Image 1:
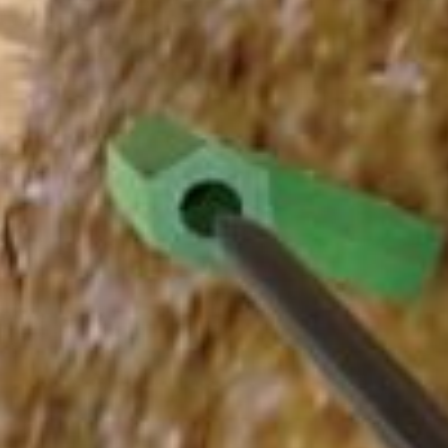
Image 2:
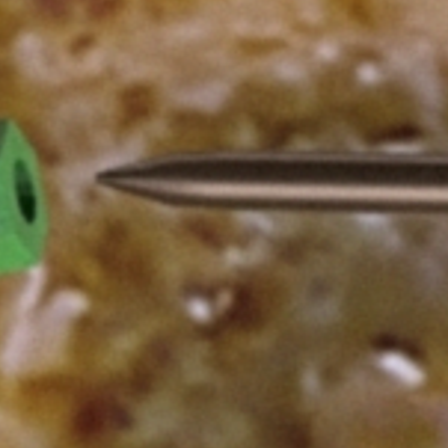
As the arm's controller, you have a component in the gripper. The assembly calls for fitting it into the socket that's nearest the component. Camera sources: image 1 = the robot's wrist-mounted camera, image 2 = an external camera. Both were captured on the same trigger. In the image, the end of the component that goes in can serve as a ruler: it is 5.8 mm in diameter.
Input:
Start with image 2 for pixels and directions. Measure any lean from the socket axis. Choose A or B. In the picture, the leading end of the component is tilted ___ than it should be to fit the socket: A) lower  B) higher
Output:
B
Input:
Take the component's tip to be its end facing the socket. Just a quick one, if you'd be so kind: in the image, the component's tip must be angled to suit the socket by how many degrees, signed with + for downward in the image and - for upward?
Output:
+11.8°
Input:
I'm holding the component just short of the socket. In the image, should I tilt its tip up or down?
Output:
Down
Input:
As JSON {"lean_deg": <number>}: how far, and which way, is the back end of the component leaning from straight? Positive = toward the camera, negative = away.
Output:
{"lean_deg": -7.5}
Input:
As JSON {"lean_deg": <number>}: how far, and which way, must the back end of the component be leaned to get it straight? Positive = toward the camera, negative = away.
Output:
{"lean_deg": 7.5}
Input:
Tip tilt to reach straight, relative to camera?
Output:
7.5° away from the camera.
